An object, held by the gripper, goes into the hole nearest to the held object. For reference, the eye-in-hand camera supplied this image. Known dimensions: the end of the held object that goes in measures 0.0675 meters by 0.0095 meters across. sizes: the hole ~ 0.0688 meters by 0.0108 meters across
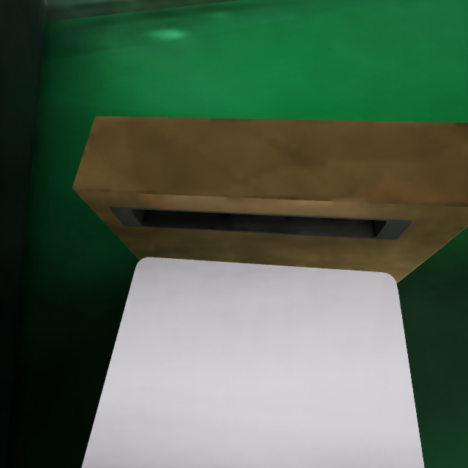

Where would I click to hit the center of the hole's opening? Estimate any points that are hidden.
x=254, y=223
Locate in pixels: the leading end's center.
x=262, y=270
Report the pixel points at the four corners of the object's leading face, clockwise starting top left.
x=140, y=254, x=393, y=271, x=381, y=285, x=149, y=269
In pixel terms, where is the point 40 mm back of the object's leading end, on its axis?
x=251, y=439
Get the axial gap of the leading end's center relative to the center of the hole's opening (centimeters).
1.3 cm
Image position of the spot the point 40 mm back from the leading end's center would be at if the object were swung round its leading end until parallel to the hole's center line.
x=252, y=438
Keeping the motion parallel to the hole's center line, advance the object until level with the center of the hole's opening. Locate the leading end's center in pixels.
x=264, y=228
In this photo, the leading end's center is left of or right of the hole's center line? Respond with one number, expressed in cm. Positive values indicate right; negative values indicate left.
0.3
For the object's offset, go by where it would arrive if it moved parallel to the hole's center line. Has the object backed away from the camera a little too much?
Yes
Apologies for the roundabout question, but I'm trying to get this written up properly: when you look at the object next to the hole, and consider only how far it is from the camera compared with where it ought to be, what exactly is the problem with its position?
It's too far from the camera
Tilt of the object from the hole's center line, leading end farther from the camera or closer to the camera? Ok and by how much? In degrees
farther, 7°
